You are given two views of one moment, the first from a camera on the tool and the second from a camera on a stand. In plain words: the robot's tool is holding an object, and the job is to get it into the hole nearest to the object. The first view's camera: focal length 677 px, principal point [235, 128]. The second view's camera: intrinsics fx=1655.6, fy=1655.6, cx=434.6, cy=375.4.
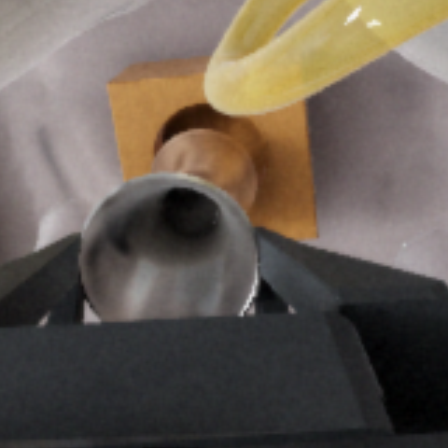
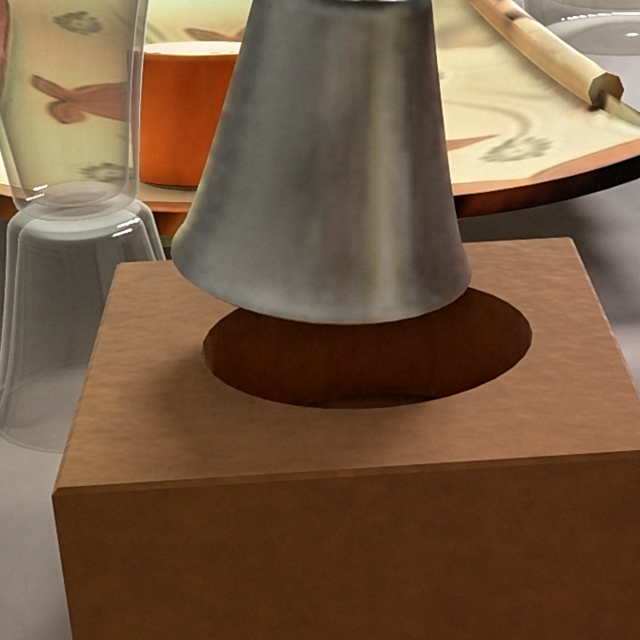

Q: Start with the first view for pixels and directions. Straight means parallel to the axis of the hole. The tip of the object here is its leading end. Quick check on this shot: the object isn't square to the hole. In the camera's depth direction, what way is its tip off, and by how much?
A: Away from the camera, 8°
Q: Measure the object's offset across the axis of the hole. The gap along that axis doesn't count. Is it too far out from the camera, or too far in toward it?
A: Too far out from the camera, 5.6 mm.
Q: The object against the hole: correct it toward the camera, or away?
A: toward the camera
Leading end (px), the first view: [203, 181]
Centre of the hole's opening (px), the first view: [209, 158]
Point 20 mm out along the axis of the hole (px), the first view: [203, 177]
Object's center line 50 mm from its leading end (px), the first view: [187, 219]
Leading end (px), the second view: [322, 261]
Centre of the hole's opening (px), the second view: [367, 337]
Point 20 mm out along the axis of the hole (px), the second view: [359, 192]
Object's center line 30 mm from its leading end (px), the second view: [341, 36]
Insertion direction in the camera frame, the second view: [0.03, 0.91, 0.42]
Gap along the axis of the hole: 10.2 mm
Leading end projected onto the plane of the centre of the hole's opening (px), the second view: [327, 333]
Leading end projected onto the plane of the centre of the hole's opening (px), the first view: [206, 172]
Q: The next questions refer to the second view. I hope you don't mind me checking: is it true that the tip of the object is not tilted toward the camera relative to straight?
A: Yes
